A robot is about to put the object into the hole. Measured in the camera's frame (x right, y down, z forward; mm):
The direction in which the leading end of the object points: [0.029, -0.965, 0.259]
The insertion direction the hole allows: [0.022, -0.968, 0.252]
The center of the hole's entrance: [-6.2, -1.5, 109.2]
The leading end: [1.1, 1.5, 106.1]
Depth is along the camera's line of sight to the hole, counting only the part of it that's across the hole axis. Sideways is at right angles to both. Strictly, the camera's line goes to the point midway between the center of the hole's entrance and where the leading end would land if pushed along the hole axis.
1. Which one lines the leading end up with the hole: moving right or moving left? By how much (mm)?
Left, 7.2 mm
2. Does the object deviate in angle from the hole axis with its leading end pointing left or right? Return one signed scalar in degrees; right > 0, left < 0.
0.4
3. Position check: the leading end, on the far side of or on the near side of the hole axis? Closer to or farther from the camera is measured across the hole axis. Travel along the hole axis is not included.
Near side
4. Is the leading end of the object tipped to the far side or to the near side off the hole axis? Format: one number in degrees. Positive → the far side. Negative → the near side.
0.5
